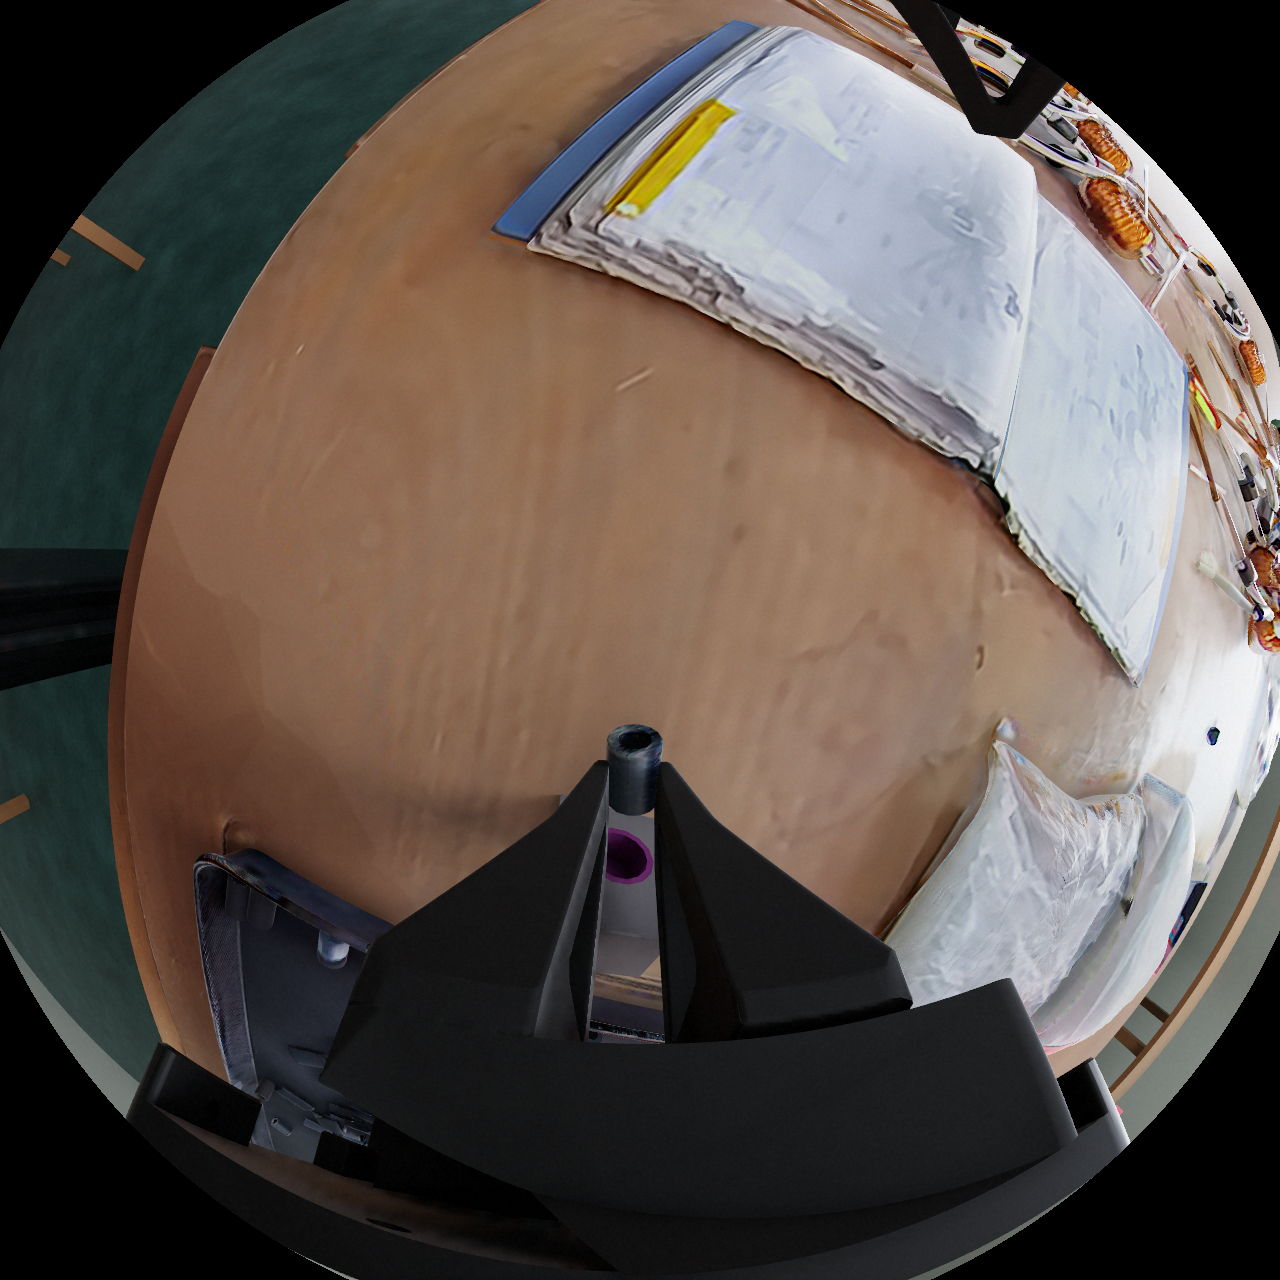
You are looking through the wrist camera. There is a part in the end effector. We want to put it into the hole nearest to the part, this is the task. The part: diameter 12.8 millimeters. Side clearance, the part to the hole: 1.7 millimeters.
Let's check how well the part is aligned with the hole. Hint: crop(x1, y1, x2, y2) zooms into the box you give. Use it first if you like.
crop(530, 670, 750, 890)
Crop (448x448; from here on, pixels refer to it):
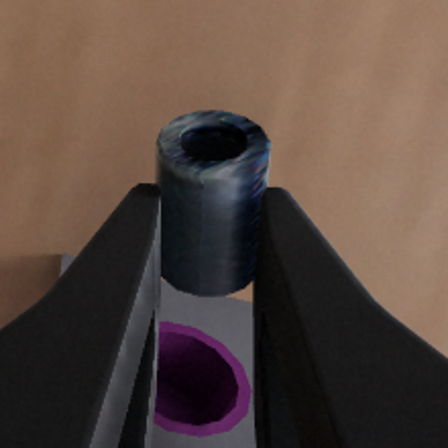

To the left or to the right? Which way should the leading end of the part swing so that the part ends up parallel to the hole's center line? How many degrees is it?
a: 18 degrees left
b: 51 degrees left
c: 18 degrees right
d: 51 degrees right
a

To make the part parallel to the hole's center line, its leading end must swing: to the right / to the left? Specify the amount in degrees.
18 degrees left

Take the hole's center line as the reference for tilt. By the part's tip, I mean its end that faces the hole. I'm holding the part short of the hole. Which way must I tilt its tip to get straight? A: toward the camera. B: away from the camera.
A

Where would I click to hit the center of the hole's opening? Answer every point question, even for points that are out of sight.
[182, 376]

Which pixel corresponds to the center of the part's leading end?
[208, 262]

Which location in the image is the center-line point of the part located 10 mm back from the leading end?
[211, 199]

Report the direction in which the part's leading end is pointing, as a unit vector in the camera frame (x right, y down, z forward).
[-0.04, 0.91, 0.41]

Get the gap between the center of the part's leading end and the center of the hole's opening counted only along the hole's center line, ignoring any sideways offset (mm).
20.1

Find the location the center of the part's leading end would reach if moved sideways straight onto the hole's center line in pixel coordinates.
[239, 276]

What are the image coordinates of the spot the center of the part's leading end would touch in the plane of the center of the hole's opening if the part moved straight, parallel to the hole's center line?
[154, 364]
